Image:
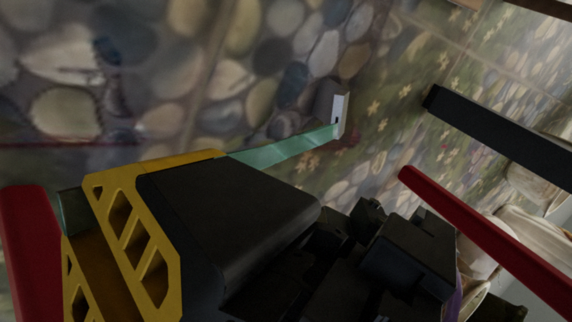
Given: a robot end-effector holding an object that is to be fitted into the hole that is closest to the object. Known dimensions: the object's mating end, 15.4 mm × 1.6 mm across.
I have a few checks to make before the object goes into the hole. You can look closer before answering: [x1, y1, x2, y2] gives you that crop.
[290, 70, 390, 170]
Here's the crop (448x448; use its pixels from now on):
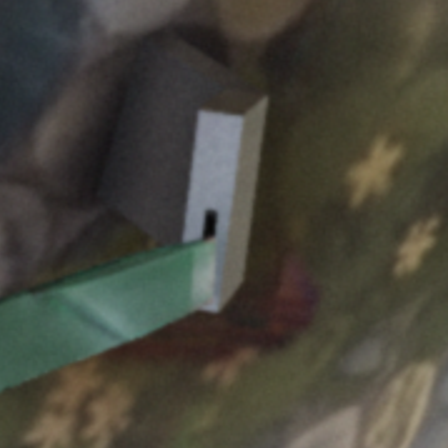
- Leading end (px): (211, 270)
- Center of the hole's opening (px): (206, 250)
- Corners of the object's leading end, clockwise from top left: (210, 236), (217, 236), (213, 304), (206, 303)
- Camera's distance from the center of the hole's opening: 38.4 cm
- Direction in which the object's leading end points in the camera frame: [0.40, -0.16, 0.90]
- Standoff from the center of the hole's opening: 1.3 mm
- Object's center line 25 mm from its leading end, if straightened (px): (187, 298)
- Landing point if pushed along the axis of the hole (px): (212, 268)

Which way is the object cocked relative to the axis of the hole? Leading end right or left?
Right

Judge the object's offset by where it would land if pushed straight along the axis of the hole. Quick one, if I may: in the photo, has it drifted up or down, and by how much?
Down, 4.0 mm

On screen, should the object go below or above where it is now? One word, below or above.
above

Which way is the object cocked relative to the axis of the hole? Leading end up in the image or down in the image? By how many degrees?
8° down

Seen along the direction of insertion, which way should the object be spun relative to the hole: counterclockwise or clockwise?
It should be spun clockwise.

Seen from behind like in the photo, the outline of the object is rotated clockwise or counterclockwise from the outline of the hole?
counterclockwise
